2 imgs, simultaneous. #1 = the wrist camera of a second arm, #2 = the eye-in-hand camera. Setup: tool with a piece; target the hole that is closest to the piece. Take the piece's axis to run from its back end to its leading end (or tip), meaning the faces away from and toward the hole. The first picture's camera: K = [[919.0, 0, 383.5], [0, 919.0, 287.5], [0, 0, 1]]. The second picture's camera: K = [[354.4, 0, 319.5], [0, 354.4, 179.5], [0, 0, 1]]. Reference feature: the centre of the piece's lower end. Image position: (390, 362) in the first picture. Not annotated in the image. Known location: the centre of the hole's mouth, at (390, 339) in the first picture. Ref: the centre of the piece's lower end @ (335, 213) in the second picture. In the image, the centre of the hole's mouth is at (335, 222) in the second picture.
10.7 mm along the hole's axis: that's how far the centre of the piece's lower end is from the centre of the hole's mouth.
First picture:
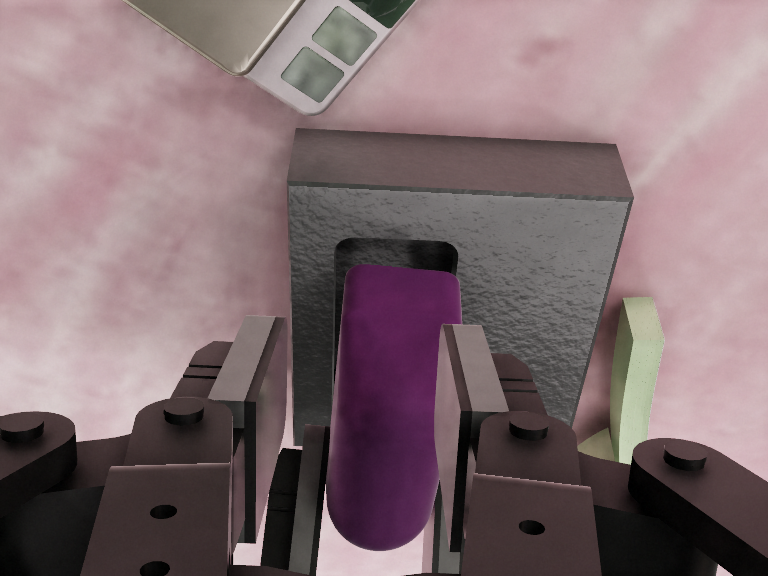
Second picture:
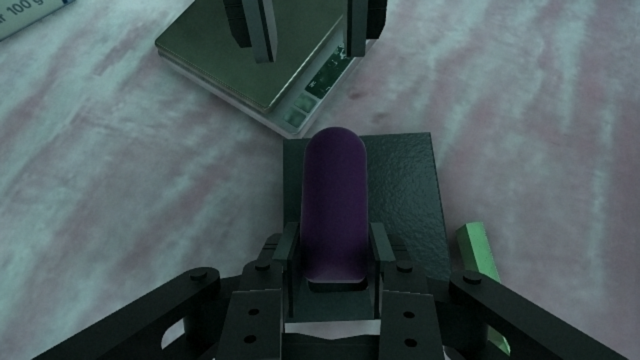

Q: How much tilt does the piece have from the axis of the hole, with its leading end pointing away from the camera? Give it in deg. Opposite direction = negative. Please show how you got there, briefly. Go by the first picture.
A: If it were straight, the piece would be seen about 45° from end-on
It's seen about 44° from end-on
Its back end leans 45 - 44 = 1° towards the camera, so its leading end points away from the camera
Answer: 1

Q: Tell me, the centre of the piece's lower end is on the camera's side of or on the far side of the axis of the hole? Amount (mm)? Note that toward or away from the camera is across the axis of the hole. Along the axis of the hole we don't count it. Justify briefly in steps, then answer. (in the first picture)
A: The first picture: leading end at (390, 362), hole at (390, 339)
The second picture: leading end at (335, 213), hole at (335, 222)
Let g be the gap along the axis, d the offset away from the first picture's camera, and s the offset to the right in the first picture
s ≈ 0.1 mm
In the first picture it looks 6.0 mm out along the axis: 0.69 g + 0.73 d = 6.0
In the second picture it looks 4.2 mm out along the axis: 0.23 g - 0.97 d + 0.09 s = 4.2
Solving: g = 10.6 mm, d = -1.8 mm
Answer: camera's side, 1.8 mm

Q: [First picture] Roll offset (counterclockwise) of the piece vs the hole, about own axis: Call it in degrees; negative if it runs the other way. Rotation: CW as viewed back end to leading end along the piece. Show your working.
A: Across its leading end, its midline runs from (337, 357) to (443, 367)
Matched to the hole, that would run from (337, 359) to (443, 365)
So it's rolled about 3° clockwise
Answer: -3
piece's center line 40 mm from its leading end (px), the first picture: (386, 487)
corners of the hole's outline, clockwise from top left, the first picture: (334, 236), (460, 242), (437, 425), (331, 420)
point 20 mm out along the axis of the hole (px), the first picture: (389, 393)
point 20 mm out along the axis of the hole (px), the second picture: (335, 212)
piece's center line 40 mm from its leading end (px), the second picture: (334, 186)
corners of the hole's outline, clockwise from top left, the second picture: (303, 163), (360, 160), (371, 290), (306, 293)
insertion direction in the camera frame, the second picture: [0.04, 0.34, 0.94]
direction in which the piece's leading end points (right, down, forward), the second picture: [0.05, 0.35, 0.94]
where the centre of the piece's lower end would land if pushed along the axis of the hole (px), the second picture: (335, 219)
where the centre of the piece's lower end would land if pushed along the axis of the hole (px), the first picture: (390, 334)
